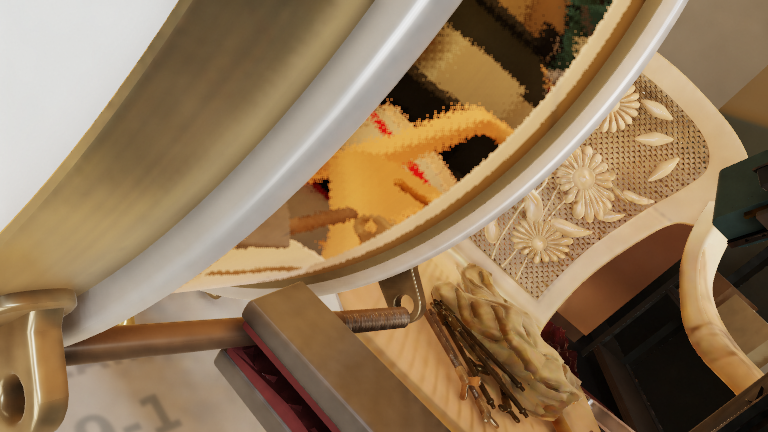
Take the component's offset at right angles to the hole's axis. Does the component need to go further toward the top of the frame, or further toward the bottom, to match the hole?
Further toward the top

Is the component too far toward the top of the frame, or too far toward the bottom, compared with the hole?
Too far toward the bottom

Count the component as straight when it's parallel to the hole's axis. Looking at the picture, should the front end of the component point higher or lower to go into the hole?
higher

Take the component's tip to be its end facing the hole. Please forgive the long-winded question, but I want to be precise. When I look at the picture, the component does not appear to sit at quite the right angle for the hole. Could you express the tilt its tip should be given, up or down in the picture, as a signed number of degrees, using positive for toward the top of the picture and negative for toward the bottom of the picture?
+6°

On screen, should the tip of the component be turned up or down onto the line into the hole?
up

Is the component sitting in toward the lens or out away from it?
in

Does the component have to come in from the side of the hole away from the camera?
No

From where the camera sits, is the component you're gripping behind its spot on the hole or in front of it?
In front

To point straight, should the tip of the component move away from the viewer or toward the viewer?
away
